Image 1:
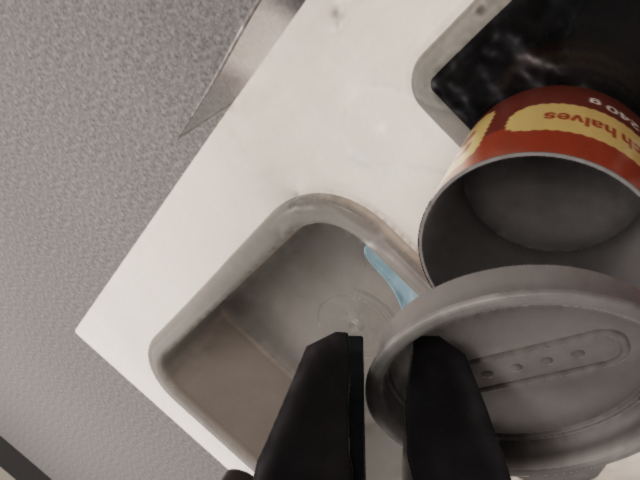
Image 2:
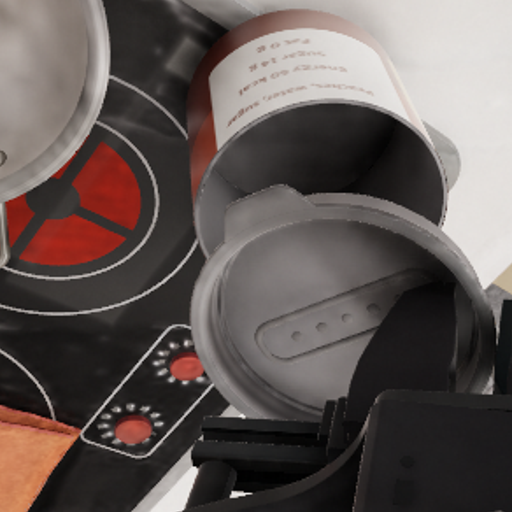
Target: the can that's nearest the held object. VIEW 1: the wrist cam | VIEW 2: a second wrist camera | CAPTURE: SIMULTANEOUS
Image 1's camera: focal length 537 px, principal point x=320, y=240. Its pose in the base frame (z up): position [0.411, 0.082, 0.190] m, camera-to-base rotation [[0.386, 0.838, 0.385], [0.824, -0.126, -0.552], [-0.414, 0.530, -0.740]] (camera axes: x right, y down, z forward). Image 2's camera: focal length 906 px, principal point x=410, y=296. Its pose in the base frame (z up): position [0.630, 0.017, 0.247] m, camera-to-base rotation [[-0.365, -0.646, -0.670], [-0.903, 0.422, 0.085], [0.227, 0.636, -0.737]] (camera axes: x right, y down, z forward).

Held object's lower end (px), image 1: x=515, y=362
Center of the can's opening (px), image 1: x=532, y=260
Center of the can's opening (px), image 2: x=324, y=214
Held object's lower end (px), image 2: x=348, y=314
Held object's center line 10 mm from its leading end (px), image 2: x=341, y=341
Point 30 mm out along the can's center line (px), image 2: x=345, y=288
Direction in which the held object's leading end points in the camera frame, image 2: [0.09, -0.56, 0.82]
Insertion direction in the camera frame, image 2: [-0.23, -0.64, 0.74]
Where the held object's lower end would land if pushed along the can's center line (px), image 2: x=321, y=213
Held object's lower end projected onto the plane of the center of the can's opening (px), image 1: x=535, y=262
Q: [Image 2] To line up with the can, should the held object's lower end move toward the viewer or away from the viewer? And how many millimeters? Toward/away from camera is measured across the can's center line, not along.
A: Away, 0.5 mm
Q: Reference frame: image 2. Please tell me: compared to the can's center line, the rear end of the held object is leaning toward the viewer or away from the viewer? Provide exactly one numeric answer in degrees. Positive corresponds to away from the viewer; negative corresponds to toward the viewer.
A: -10
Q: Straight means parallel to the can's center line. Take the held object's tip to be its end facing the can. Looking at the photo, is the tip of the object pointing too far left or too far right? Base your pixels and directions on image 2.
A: It's pointing too far right.
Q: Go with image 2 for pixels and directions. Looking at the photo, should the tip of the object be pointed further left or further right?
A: It should be pointed further left.
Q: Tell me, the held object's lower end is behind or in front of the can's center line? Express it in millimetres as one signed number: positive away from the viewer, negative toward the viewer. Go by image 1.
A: 0.4
